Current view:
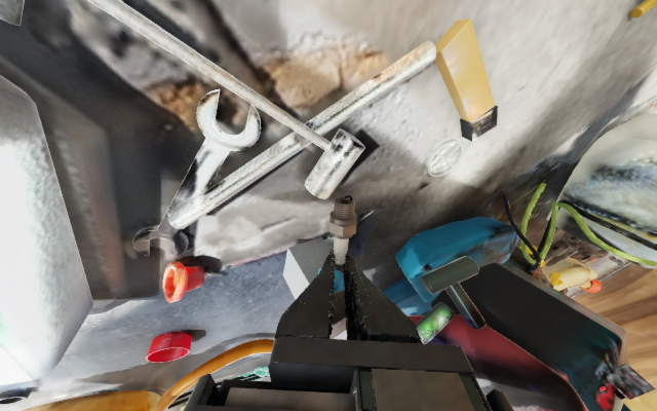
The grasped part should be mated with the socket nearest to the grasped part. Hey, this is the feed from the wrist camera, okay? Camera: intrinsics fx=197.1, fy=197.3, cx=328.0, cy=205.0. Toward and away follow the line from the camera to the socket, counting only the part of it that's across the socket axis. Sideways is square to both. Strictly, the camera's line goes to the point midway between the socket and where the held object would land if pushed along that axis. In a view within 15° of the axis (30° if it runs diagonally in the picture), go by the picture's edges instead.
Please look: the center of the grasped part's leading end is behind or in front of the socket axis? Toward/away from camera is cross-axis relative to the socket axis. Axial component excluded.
In front
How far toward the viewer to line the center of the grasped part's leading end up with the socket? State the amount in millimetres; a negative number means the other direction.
-4.3
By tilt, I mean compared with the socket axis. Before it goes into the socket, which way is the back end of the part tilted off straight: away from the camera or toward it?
The back end is tilted 9° away from the camera.
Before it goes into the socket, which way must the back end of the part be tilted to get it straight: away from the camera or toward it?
The back end must be tilted 9° toward the camera.
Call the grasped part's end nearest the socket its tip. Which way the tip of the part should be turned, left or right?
It should be turned to the left.
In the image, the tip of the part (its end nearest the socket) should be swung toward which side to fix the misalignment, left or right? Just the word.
left
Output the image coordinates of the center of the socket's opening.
(331, 279)
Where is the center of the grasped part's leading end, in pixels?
(338, 268)
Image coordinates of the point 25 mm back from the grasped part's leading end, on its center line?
(341, 241)
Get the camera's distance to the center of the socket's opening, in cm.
18.3 cm
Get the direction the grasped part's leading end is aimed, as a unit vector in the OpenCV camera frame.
[-0.05, 0.92, 0.39]
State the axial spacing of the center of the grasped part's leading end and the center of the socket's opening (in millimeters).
22.7
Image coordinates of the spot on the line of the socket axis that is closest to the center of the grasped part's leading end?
(338, 263)
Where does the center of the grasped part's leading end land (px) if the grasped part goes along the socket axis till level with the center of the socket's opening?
(331, 284)
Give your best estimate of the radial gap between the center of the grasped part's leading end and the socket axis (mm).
4.7
